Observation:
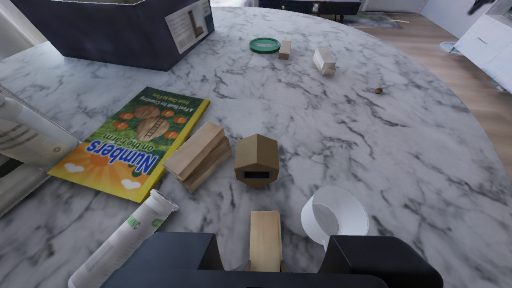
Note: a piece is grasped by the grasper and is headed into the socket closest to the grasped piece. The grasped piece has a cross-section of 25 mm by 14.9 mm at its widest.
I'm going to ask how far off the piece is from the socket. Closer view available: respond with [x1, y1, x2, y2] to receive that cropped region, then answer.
[200, 138, 350, 288]
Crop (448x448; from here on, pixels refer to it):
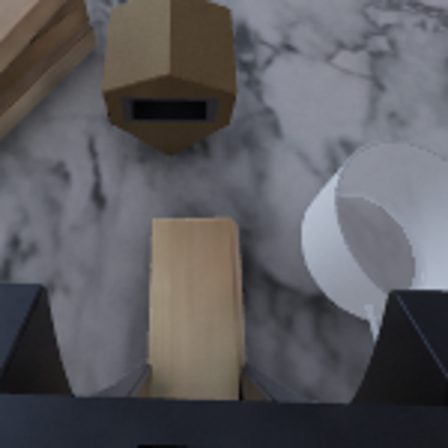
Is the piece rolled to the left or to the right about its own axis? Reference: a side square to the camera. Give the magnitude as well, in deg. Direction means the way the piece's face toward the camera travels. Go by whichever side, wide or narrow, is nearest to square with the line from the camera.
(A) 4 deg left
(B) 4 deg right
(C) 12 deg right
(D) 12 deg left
D
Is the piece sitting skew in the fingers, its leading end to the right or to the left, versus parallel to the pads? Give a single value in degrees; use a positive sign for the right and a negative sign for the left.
0
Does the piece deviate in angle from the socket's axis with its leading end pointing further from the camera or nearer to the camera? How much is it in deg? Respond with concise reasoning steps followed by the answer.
If it were straight, the piece would be seen about 77° from end-on
It's seen about 82° from end-on
Its back end leans 82 - 77 = 5° further from the camera, so its leading end points nearer to the camera
Answer: 5 deg nearer
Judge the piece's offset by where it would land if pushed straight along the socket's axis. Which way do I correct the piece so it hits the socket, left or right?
left
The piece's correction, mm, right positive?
-8.5 mm
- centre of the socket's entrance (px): (169, 110)
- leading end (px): (196, 221)
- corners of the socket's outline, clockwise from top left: (129, 99), (209, 100), (206, 120), (133, 119)
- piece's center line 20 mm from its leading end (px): (197, 294)
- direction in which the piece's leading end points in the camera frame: [0.02, -0.85, 0.52]
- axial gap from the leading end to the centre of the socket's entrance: 32.3 mm
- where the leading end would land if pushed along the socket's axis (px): (194, 125)
